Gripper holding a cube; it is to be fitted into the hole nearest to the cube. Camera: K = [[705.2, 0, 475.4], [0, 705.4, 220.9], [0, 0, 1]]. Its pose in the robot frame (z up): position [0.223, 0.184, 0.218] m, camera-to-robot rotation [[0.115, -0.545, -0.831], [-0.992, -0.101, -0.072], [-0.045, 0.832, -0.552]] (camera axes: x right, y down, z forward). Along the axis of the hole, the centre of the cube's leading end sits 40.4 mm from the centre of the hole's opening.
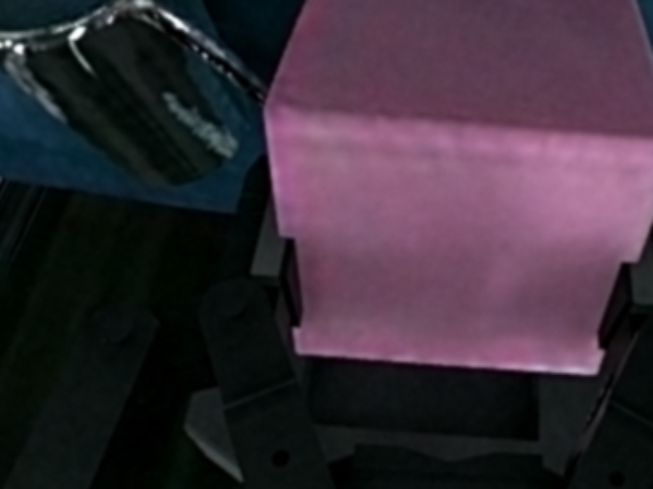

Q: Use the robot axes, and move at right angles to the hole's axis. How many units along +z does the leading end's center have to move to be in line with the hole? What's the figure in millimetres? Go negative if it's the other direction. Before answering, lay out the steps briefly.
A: Move right ≈ -5.5 mm, along [0.02, -1.00, 0.02]
Move to the far side ≈ -0.5 mm, along [0.00, -0.02, -1.00]
z: -5.5 × 0.02 + -0.5 × -1.0 = 0.4 mm
Answer: 0.4
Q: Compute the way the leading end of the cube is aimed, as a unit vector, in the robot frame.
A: [-0.98, -0.02, 0.22]
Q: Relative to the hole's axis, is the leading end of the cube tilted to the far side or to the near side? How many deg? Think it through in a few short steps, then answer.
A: If it were straight, the cube would be seen about 30° from end-on
It's seen about 43° from end-on
Its rear end leans 43 - 30 = 13° to the far side, so its leading end points to the near side
Answer: 13° to the near side
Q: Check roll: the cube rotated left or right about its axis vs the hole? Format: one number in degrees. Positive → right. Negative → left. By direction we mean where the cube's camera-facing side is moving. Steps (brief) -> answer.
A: Across its leading end, its midline runs from (320, 247) to (583, 267)
Matched to the hole, that would run from (321, 246) to (583, 269)
So it's rolled about 1° right
Answer: 1
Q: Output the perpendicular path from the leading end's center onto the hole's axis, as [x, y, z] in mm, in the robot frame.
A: [-0.1, 5.5, 0.4]
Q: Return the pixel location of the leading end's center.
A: (453, 258)
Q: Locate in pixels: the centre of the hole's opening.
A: (427, 322)
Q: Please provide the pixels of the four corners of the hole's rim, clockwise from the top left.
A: (331, 220), (539, 239), (539, 442), (292, 423)
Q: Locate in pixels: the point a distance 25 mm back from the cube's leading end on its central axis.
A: (461, 187)
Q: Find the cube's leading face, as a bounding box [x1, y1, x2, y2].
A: [295, 165, 597, 376]
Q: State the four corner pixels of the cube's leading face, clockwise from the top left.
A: (340, 165), (572, 184), (597, 376), (295, 356)
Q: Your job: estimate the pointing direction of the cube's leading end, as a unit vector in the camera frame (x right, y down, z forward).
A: [-0.10, 0.72, 0.69]
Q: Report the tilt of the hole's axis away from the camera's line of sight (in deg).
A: 25
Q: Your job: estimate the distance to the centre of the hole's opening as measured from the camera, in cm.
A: 22.4 cm
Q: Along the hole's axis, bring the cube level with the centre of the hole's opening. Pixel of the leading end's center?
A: (445, 322)
